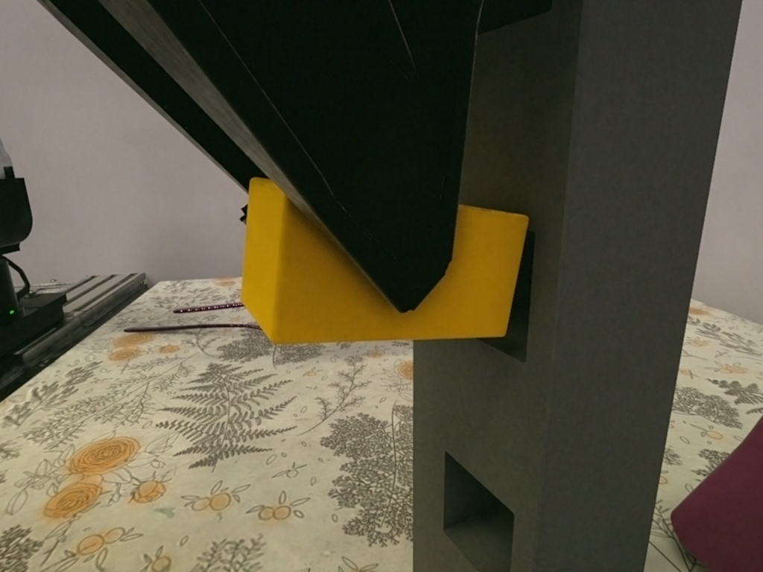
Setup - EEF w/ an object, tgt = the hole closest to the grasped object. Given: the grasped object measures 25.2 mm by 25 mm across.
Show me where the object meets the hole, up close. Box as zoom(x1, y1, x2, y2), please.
zoom(130, 70, 600, 540)
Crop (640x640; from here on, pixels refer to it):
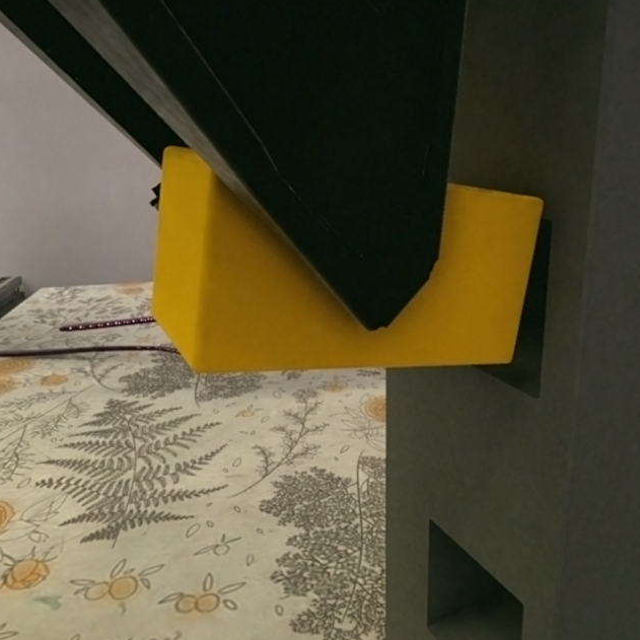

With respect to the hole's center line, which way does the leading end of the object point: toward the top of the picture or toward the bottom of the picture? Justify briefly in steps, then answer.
Leading end at [477, 266]
30 mm back along its center line: [313, 256]
If it were straight, that would be at [313, 292]
The difference has a component of 34.5 px toward the top of the picture
At about 6.94 px/mm, that's 34.5 / 6.94 = 5.0 mm
Its tail end leans asin(5.0 / 30) = 10° that way, so its leading end points toward the bottom of the picture
So: down

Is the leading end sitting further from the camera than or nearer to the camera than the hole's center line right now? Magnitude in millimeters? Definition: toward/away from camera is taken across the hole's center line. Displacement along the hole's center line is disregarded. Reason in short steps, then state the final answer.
Leading end at [477, 266], hole at [484, 291]
Gap along the axis ≈ 3.8 mm
Pushed straight in, it lands at [494, 263]
Its miss has a component of 15.6 px nearer to the camera
Scale that way ≈ 3.8 px/mm
Offset = 15.6 / 3.8 = 4.1 mm
So: nearer, 4.1 mm

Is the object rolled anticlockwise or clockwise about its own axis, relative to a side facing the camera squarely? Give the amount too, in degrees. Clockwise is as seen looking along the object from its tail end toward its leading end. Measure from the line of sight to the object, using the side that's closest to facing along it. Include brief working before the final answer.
Across its leading end, its midline runs from [463, 339] to [491, 189]
Square to the camera, that would run from [472, 341] to [482, 189]
So it's rolled about 10° clockwise
So: clockwise, 10°

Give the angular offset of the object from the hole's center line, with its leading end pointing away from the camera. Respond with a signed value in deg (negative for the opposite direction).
3

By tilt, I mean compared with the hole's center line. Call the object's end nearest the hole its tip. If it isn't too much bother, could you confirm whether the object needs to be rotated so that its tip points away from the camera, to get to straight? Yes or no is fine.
No

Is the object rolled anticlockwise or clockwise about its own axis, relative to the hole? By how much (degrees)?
0°
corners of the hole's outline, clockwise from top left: [436, 198], [552, 220], [539, 400], [433, 345]
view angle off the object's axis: 50°
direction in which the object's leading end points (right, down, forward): [0.88, 0.02, 0.48]
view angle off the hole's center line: 51°
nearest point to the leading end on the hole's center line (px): [466, 295]
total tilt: 10°
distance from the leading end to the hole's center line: 6.1 mm
